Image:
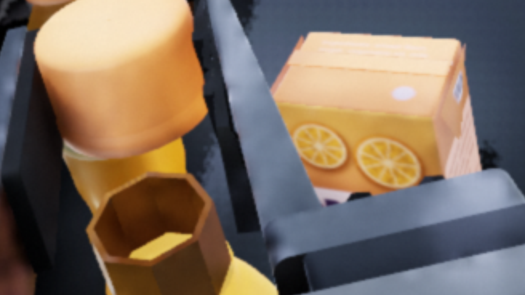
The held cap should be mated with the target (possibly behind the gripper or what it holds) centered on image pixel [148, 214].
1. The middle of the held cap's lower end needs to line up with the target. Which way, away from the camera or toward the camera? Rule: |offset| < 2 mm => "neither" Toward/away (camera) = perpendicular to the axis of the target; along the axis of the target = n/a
Toward
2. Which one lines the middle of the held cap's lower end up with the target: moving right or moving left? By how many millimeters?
Left, 5 mm
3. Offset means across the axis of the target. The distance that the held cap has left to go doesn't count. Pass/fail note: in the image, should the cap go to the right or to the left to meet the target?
To the left
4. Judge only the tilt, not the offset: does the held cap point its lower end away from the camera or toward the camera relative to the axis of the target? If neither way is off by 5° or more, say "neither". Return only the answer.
neither
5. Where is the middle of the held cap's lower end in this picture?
(136, 105)
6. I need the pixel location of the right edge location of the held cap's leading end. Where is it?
(212, 78)
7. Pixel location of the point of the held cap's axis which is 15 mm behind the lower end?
(115, 39)
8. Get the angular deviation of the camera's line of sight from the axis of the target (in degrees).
50°
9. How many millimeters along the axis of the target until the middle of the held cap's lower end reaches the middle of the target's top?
21 mm
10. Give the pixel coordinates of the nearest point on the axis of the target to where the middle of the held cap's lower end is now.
(118, 128)
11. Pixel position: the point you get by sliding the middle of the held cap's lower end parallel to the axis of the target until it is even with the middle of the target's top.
(165, 190)
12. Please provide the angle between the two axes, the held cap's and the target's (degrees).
1°
